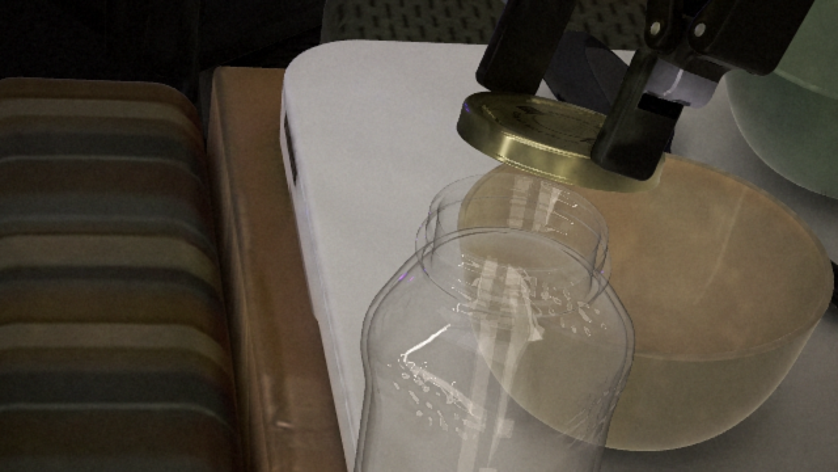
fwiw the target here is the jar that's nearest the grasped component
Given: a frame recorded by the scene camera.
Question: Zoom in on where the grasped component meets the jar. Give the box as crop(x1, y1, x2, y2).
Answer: crop(300, 0, 760, 460)
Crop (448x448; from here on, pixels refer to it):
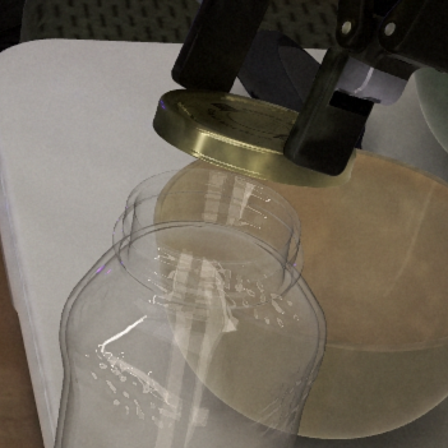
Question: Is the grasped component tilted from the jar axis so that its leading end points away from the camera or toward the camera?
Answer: Toward
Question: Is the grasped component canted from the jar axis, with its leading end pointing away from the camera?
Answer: No
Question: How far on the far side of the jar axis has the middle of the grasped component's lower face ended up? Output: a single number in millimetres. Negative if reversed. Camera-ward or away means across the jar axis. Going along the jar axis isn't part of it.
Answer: 17.6
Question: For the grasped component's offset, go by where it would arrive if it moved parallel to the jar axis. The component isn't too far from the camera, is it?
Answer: Yes, it is.
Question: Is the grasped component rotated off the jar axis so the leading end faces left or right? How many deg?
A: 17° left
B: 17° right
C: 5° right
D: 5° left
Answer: D
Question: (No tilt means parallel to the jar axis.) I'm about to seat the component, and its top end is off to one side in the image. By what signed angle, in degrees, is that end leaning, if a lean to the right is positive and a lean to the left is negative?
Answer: 5°
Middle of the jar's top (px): (214, 214)
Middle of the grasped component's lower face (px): (250, 150)
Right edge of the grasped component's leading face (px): (349, 178)
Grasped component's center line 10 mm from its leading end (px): (259, 122)
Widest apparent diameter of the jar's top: 177 px
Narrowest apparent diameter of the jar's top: 94 px
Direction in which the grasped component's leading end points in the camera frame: [-0.25, 0.92, 0.29]
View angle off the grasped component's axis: 76°
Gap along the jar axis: 15.5 mm
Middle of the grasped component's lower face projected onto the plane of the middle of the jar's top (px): (243, 190)
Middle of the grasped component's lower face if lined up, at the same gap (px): (221, 173)
